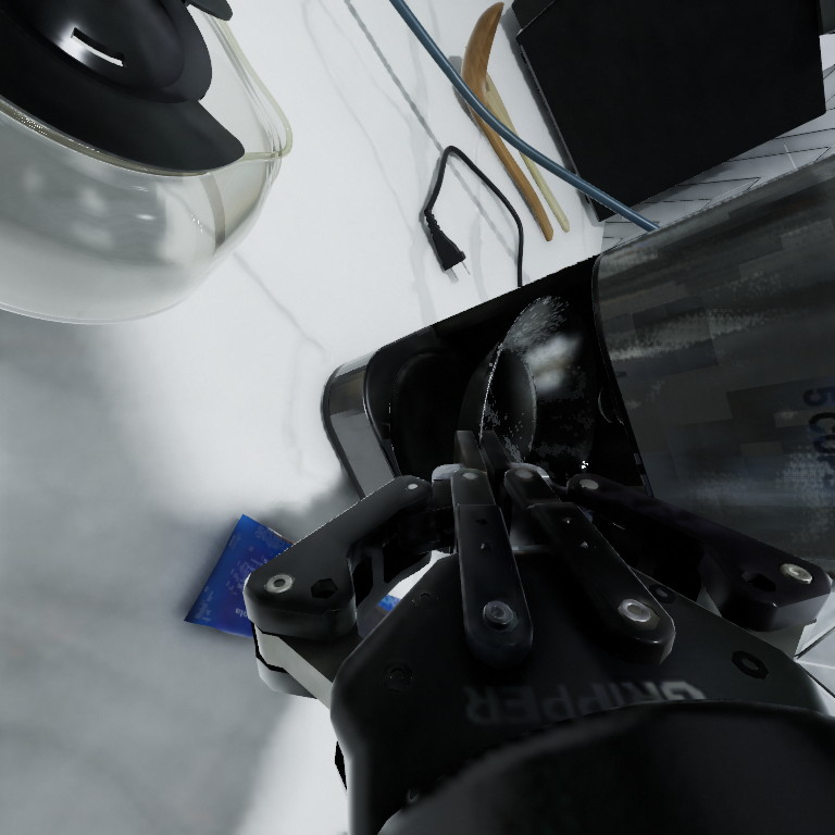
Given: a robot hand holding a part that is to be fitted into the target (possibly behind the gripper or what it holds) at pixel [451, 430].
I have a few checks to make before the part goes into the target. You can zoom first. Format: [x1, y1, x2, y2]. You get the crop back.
[230, 270, 570, 610]
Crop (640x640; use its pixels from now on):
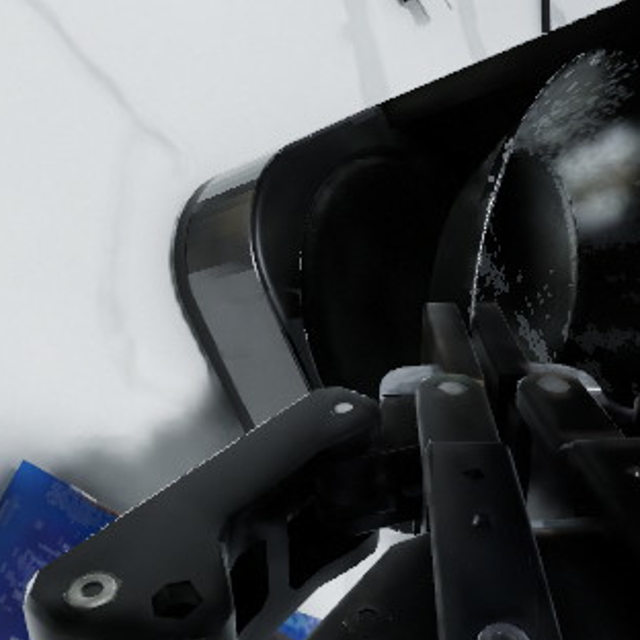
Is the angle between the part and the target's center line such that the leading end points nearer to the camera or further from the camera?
Further
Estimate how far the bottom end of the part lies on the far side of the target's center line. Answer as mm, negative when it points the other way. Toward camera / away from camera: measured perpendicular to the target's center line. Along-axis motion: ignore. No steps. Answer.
-20
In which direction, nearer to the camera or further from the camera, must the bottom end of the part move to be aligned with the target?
Further
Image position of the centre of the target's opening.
(417, 303)
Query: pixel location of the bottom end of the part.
(511, 291)
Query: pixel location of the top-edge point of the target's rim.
(388, 146)
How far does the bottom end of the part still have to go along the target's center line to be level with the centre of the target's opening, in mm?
51 mm
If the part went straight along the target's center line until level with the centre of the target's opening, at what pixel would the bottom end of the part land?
(383, 314)
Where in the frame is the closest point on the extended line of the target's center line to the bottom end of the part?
(542, 279)
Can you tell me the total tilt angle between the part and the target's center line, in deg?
15
